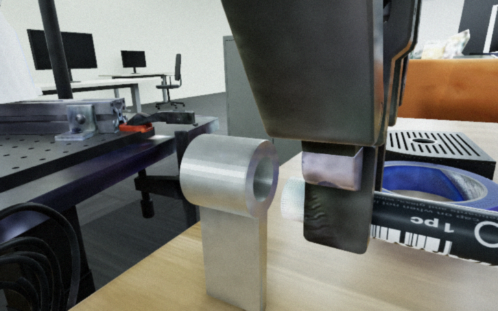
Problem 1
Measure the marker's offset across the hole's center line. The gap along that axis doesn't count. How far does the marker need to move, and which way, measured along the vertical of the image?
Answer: 6 mm toward the top
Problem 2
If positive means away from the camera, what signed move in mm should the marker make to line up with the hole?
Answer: -3 mm
